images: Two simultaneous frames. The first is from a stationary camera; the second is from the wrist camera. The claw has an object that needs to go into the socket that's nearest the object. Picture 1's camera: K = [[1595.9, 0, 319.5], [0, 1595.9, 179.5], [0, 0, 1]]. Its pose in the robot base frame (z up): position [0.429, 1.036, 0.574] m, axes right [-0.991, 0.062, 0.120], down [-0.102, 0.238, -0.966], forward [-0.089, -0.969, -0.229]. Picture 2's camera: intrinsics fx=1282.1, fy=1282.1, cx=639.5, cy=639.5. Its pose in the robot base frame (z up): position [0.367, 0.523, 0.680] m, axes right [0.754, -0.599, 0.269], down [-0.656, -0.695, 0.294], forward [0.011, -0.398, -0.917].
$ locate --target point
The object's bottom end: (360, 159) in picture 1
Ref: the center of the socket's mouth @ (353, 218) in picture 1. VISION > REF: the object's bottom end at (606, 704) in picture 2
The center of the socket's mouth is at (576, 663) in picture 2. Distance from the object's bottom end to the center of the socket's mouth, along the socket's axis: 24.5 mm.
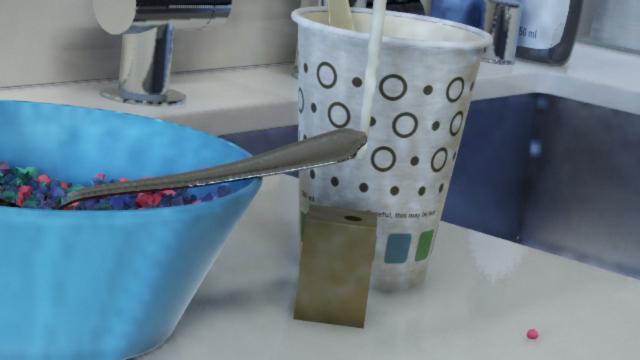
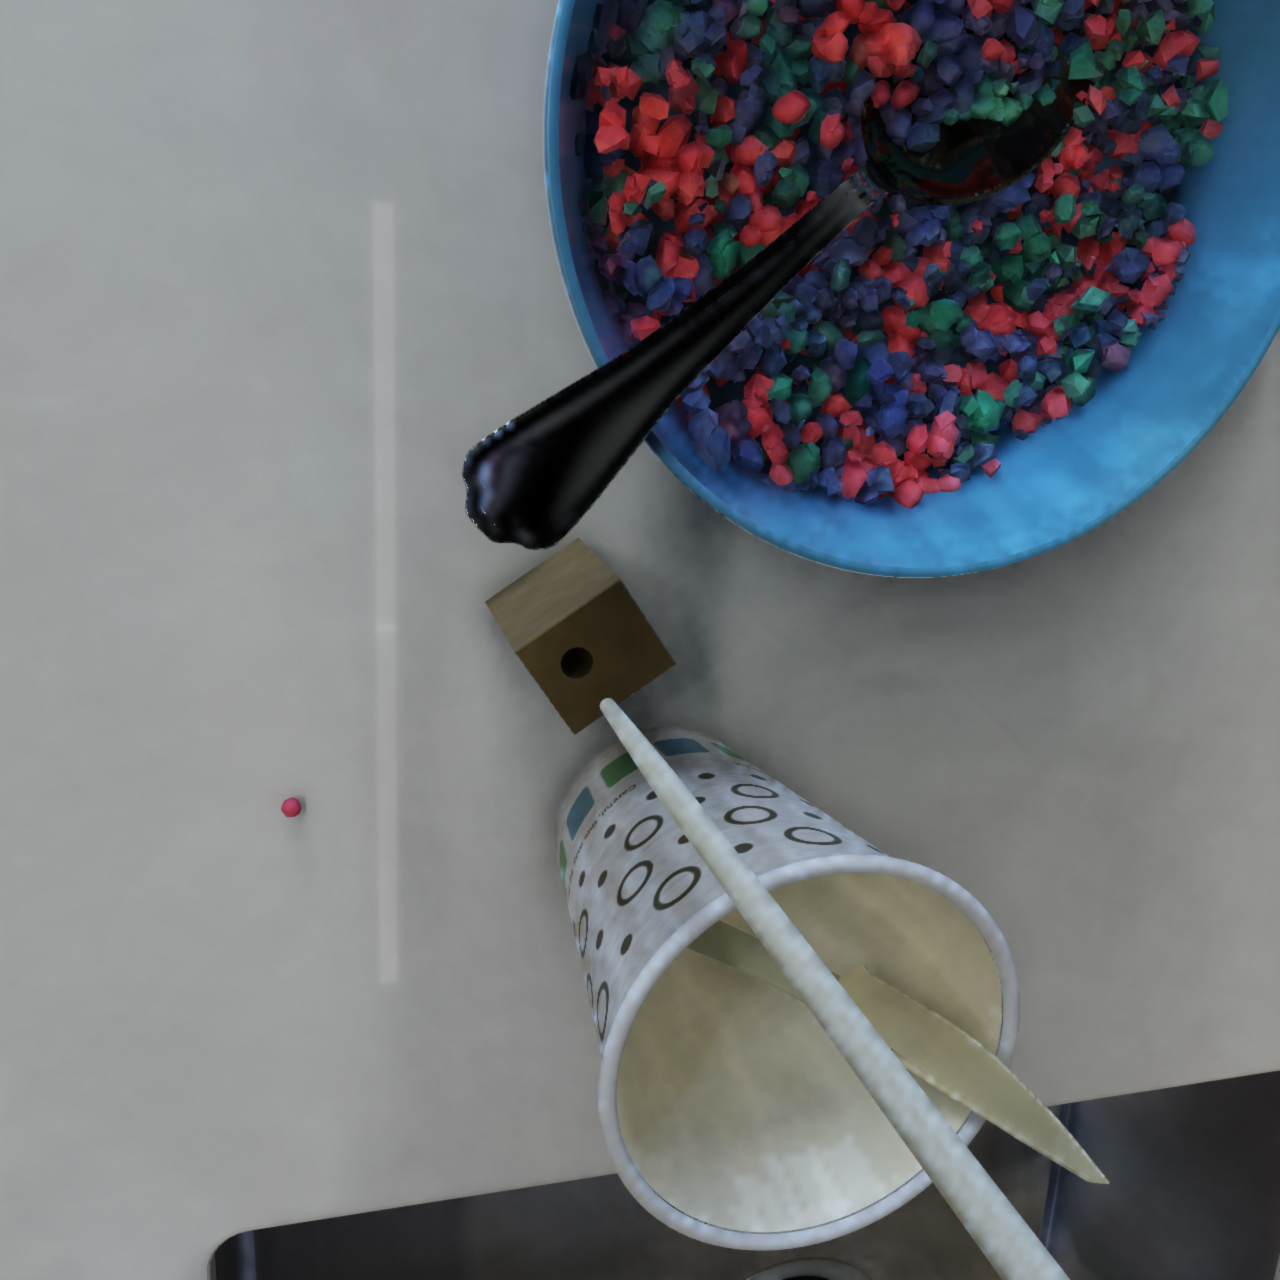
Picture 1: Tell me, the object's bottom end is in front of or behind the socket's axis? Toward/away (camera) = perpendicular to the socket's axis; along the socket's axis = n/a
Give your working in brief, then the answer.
Picture 1: leading end at (360, 159), socket at (353, 218)
Picture 2: leading end at (606, 704), socket at (576, 663)
Let g be the gap along the axis, d the offset away from picture 1's camera, and s the offset to the right in picture 1
s ≈ 0.0 mm
In picture 1 it looks 24.1 mm out along the axis: 0.97 g + 0.25 d = 24.1
In picture 2 it looks 10.8 mm out along the axis: 0.38 g + 0.92 d - 0.02 s = 10.8
Solving: g = 24.4 mm, d = 1.7 mm
Answer: behind
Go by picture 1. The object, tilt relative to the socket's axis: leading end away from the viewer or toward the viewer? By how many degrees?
0°
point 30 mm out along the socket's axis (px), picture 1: (362, 146)
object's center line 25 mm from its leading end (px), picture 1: (368, 98)
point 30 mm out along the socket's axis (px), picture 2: (609, 708)
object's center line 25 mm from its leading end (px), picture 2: (639, 749)
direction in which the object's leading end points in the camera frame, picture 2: [-0.28, -0.29, 0.92]
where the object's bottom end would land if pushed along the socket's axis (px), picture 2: (580, 668)
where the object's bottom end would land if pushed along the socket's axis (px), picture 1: (353, 217)
